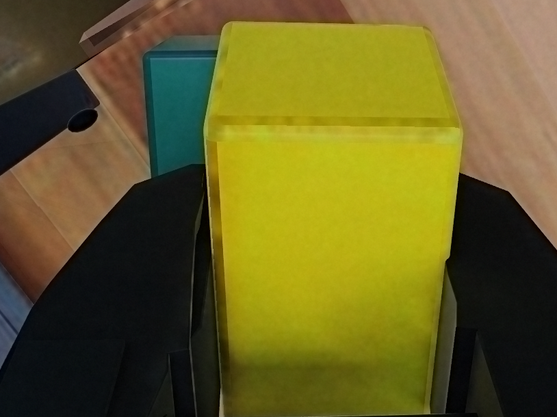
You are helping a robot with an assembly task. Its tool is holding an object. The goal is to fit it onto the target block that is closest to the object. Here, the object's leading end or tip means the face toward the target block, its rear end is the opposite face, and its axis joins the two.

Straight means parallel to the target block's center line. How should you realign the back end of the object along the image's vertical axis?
Tilt it up
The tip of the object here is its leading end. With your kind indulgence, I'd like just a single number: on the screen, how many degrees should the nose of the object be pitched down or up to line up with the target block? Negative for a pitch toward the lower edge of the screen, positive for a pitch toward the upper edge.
-17°
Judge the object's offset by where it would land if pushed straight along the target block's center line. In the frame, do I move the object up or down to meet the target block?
up
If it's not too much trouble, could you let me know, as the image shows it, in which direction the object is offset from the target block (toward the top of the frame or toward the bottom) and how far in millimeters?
Toward the bottom of the frame, 5.8 mm
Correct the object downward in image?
No
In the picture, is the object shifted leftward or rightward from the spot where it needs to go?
It's shifted rightward.
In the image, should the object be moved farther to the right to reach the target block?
No
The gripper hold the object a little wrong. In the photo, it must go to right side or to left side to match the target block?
Left side
